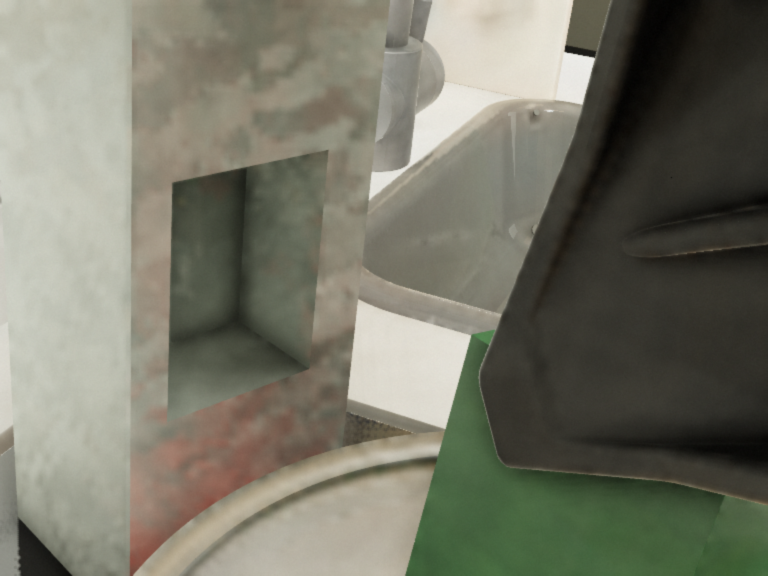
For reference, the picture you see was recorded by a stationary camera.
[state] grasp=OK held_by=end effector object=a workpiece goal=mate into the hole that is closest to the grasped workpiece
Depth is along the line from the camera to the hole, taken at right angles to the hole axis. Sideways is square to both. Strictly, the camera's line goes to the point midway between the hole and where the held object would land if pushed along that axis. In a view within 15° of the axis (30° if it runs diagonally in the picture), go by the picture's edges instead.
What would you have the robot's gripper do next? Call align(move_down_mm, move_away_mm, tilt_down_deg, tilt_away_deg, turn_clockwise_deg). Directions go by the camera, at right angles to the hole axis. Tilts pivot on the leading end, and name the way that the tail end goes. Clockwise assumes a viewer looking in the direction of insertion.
align(0.2, -0.1, -1, 0, -8)

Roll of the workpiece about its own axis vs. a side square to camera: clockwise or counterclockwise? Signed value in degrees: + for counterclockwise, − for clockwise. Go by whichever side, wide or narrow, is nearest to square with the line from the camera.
32

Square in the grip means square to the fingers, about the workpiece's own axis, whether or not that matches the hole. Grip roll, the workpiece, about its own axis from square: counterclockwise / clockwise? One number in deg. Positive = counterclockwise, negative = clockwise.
-7

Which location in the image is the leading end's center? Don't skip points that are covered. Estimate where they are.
(500, 445)

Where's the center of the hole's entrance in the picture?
(248, 285)

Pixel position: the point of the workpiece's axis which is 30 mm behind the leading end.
(681, 569)

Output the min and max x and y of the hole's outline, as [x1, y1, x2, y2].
[167, 149, 328, 422]

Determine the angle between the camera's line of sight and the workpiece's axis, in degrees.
61 degrees

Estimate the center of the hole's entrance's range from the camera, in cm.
19.1 cm

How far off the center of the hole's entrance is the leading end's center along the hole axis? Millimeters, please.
57.1 mm

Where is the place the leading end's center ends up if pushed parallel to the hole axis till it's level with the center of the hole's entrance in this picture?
(249, 284)
